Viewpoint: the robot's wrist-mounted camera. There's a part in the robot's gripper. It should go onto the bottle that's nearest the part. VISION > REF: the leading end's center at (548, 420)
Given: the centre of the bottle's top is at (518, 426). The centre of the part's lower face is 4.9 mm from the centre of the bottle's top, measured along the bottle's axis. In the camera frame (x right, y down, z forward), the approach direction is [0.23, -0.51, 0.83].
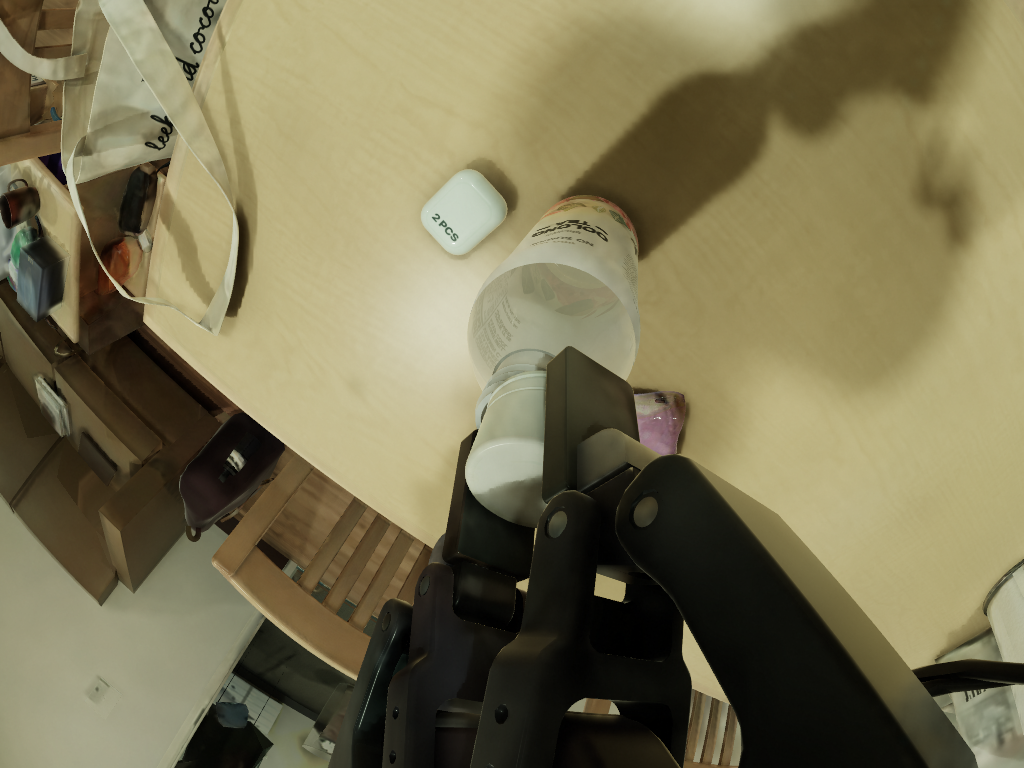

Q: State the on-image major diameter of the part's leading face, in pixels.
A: 125 px
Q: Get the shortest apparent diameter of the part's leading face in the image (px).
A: 92 px
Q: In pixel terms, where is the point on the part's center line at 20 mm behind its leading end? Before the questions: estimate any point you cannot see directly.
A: (533, 478)
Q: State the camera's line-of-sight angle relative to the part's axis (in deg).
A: 43°
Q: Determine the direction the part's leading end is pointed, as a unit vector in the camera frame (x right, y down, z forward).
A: [0.23, -0.60, 0.76]
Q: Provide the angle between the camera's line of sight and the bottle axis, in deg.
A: 38°
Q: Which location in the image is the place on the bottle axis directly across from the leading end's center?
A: (514, 437)
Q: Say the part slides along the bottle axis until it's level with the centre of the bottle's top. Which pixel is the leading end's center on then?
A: (551, 410)
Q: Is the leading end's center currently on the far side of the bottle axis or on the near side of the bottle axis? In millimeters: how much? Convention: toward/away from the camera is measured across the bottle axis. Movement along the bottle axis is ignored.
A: near side, 8.7 mm
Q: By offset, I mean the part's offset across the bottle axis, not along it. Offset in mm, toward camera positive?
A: 8.7 mm
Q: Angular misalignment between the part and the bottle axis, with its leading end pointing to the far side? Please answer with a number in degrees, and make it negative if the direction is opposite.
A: -6
